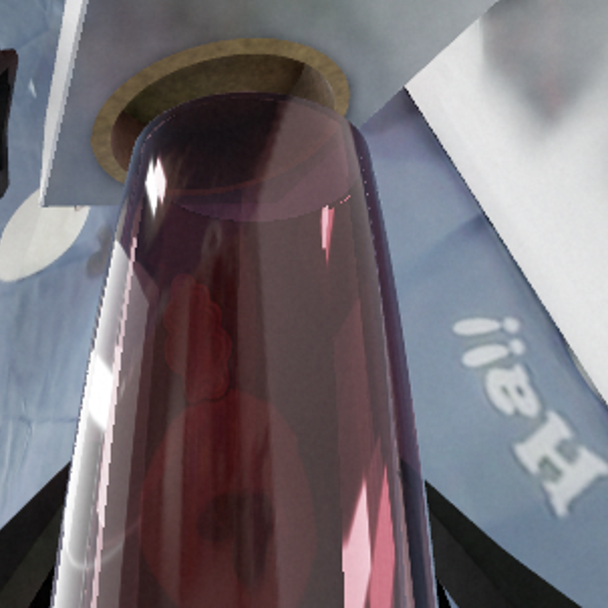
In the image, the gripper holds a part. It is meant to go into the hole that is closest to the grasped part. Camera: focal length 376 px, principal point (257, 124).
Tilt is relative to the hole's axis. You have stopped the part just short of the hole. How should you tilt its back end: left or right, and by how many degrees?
Right, 14°
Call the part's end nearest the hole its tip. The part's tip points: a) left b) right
b
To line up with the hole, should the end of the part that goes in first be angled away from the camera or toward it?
toward
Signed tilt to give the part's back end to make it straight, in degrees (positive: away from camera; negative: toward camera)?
+7°
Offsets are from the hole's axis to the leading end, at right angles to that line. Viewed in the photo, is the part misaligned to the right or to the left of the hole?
Right
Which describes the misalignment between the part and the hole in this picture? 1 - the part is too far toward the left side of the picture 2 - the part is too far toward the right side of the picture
2
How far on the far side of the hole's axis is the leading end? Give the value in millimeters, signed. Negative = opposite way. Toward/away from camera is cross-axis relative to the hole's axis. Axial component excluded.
1
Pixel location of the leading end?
(251, 172)
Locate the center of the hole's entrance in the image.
(229, 136)
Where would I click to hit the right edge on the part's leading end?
(369, 165)
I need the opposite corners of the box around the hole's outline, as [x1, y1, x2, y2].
[111, 53, 333, 189]
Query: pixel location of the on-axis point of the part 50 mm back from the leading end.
(249, 346)
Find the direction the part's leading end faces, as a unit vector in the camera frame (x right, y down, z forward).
[0.00, -0.76, 0.64]
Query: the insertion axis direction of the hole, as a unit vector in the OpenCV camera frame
[-0.25, -0.80, 0.55]
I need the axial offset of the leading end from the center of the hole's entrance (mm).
16 mm
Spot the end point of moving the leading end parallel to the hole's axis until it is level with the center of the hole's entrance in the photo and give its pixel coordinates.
(240, 134)
